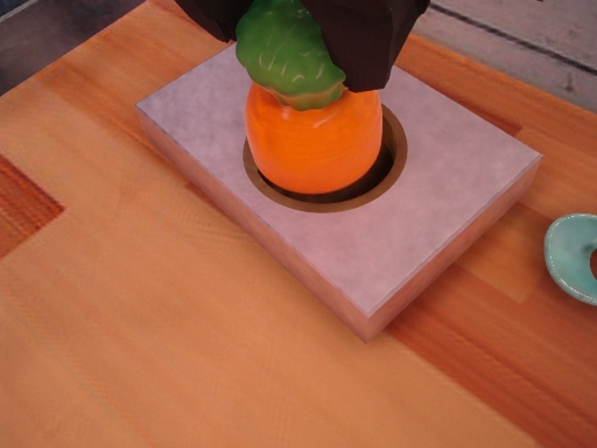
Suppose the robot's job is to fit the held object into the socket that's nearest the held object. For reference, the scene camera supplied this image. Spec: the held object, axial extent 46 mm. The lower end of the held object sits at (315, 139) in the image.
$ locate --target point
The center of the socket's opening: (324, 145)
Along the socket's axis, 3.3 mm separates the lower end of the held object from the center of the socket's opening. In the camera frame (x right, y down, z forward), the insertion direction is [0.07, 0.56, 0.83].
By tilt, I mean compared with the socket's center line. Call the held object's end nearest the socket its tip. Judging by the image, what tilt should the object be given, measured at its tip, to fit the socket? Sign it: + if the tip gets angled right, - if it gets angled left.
-2°

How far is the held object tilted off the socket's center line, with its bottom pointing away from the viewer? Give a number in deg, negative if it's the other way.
6

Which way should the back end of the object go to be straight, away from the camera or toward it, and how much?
Away from the camera, 6 degrees.

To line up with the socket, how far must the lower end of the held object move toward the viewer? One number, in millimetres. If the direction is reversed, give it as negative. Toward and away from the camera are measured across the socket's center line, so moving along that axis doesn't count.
-0.6

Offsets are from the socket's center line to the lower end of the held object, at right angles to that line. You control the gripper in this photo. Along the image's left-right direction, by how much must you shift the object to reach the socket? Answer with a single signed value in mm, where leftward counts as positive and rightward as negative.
-2.3 mm

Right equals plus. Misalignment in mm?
-2.3 mm
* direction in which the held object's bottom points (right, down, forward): [0.11, 0.47, 0.88]
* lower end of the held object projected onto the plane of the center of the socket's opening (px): (316, 147)
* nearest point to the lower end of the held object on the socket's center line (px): (323, 137)
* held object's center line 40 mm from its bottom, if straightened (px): (308, 18)
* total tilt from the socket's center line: 6°
